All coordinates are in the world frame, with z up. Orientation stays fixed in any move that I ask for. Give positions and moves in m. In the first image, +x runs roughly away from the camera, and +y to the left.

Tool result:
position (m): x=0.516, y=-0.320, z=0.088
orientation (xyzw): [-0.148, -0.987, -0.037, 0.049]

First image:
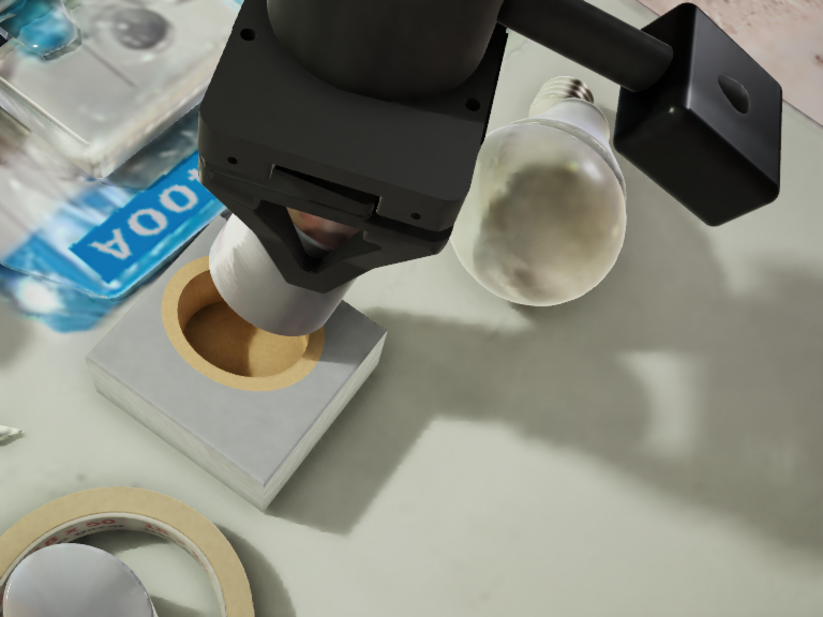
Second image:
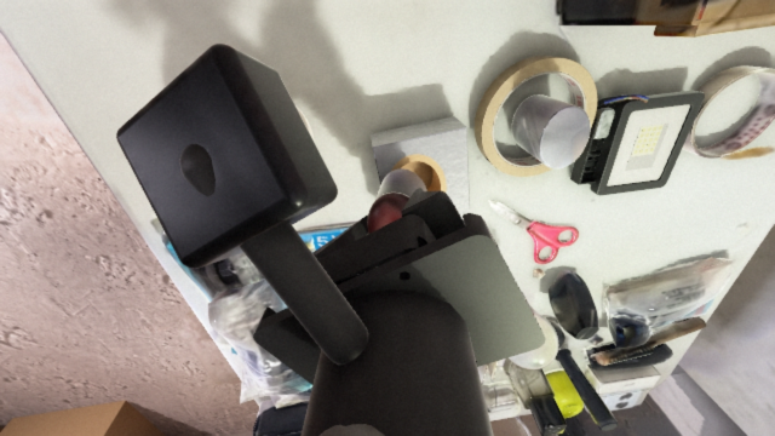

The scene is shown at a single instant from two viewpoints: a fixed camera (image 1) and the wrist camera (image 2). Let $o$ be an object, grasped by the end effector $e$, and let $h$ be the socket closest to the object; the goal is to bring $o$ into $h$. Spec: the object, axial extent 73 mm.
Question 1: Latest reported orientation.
[-0.148, -0.987, -0.037, 0.049]
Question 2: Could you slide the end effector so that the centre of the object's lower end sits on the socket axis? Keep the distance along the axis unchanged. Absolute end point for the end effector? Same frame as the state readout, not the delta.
x=0.507, y=-0.310, z=0.088
